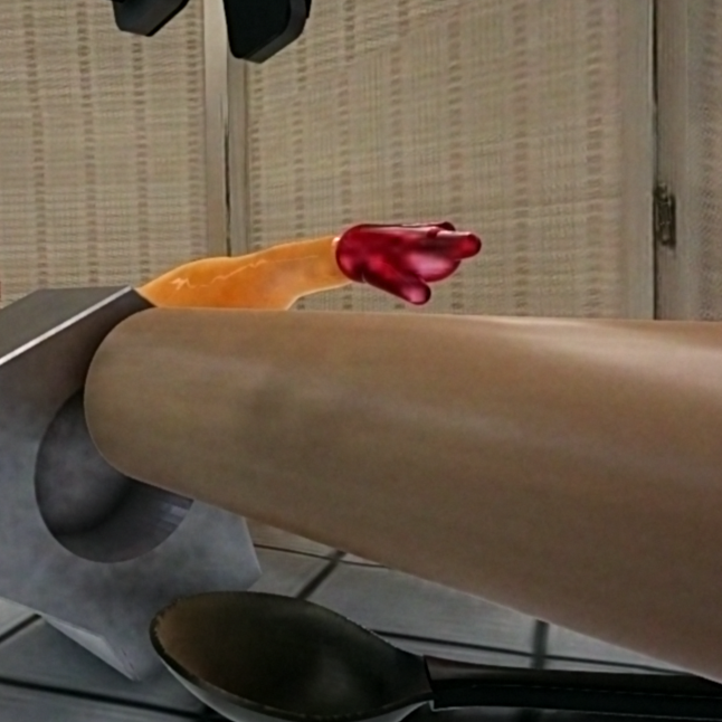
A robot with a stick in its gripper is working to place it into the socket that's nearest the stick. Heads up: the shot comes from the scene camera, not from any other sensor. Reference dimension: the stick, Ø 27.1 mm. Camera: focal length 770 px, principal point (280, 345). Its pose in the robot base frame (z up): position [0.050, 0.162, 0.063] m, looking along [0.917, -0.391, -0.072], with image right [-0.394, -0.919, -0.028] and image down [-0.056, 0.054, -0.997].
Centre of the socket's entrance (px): (125, 466)
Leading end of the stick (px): (160, 393)
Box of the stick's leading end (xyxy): [80, 306, 228, 479]
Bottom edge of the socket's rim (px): (102, 562)
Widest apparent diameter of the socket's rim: 197 px
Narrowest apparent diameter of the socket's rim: 164 px
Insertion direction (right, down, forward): [-0.67, -0.04, 0.74]
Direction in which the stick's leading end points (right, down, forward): [-0.66, -0.05, 0.75]
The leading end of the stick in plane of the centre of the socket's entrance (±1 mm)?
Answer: No
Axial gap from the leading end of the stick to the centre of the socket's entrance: 4.3 mm
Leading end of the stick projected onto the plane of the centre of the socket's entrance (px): (145, 391)
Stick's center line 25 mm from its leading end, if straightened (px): (264, 408)
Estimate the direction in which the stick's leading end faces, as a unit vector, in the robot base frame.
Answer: [0.95, 0.32, 0.02]
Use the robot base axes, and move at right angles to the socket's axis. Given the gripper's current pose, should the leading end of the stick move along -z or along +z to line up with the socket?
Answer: -z
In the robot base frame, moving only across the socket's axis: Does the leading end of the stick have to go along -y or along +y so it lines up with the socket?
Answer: +y
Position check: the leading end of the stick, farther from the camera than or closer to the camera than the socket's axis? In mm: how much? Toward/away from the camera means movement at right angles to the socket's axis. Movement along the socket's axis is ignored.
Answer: 0.2 mm farther
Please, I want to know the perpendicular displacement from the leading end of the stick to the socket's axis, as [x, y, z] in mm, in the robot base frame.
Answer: [-1.3, 3.9, -11.5]
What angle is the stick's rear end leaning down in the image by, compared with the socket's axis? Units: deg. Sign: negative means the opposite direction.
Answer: +1
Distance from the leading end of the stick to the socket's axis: 12.2 mm
